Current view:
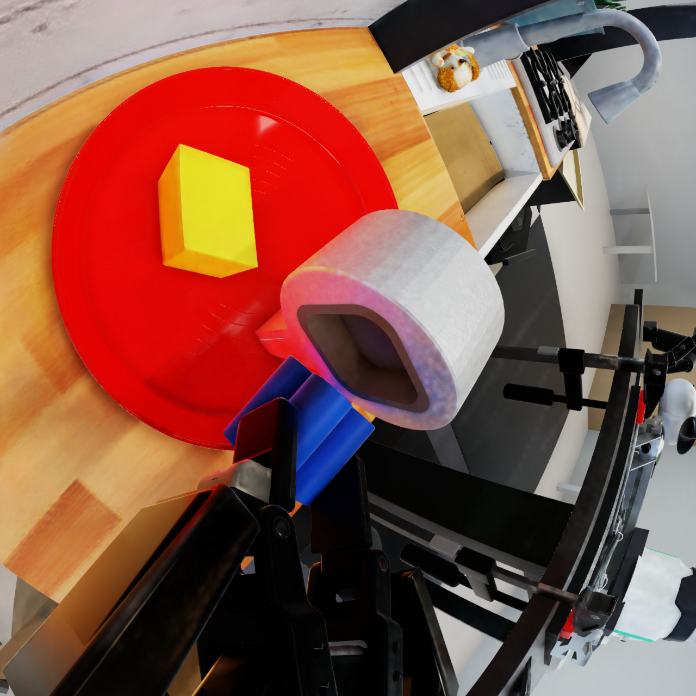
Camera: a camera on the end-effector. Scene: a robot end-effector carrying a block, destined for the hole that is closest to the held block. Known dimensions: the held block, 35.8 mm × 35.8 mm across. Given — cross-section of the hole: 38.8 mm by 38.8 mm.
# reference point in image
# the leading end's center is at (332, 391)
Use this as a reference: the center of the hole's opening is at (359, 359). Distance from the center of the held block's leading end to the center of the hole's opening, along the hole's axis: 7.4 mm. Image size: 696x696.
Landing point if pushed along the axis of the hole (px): (343, 378)
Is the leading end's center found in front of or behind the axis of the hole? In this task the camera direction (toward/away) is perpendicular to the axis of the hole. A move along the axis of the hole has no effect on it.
Behind
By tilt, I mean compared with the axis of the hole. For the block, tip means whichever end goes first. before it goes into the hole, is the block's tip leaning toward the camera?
yes
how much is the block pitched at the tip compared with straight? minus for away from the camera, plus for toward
+16°
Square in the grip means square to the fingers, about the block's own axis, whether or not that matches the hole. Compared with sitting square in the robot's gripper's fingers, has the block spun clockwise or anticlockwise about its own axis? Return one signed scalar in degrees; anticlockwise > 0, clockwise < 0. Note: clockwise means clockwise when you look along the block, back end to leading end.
-7
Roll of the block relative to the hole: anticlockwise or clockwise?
Clockwise
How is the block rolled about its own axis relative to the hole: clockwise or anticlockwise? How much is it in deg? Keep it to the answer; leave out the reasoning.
7 degrees clockwise
